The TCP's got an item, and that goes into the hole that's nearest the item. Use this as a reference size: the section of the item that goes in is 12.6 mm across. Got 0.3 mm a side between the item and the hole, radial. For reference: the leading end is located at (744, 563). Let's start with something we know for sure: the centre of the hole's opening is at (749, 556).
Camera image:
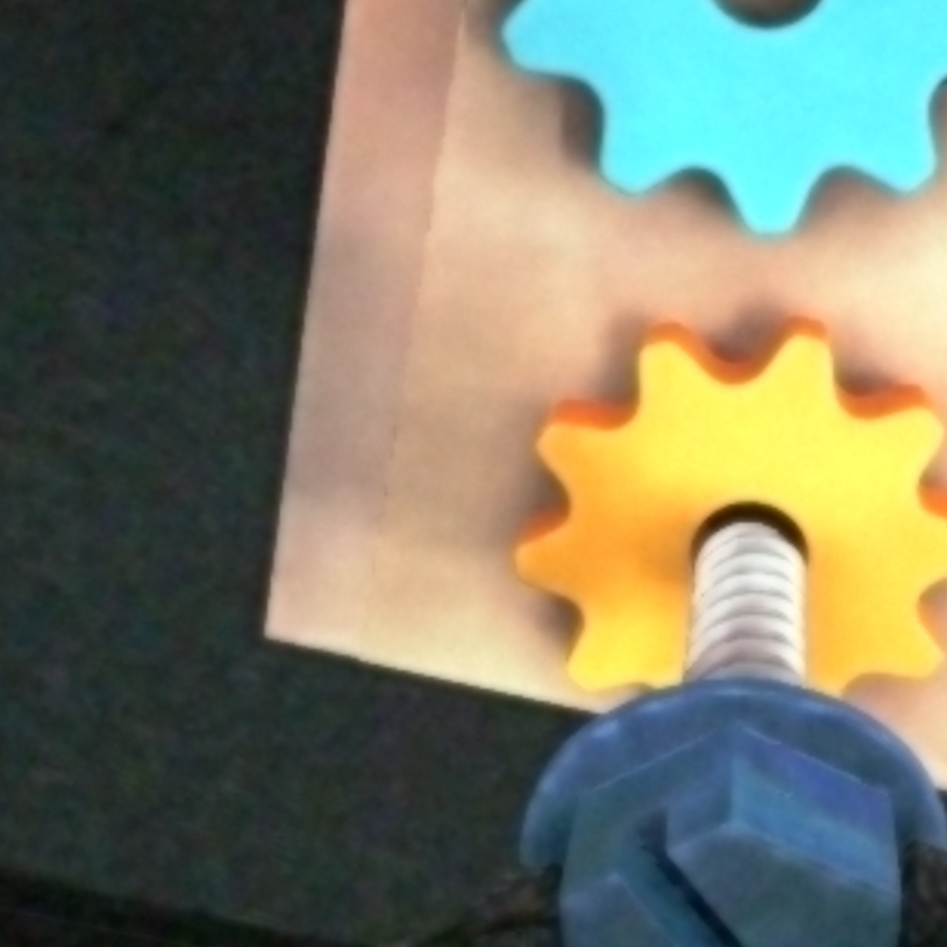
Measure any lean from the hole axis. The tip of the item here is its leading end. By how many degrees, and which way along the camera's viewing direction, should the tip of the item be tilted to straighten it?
6° away from the camera
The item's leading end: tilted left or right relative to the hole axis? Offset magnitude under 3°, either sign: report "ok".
ok
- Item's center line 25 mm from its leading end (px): (738, 693)
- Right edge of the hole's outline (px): (807, 559)
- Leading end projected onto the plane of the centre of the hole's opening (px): (745, 555)
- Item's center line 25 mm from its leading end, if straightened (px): (739, 672)
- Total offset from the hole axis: 0.5 mm
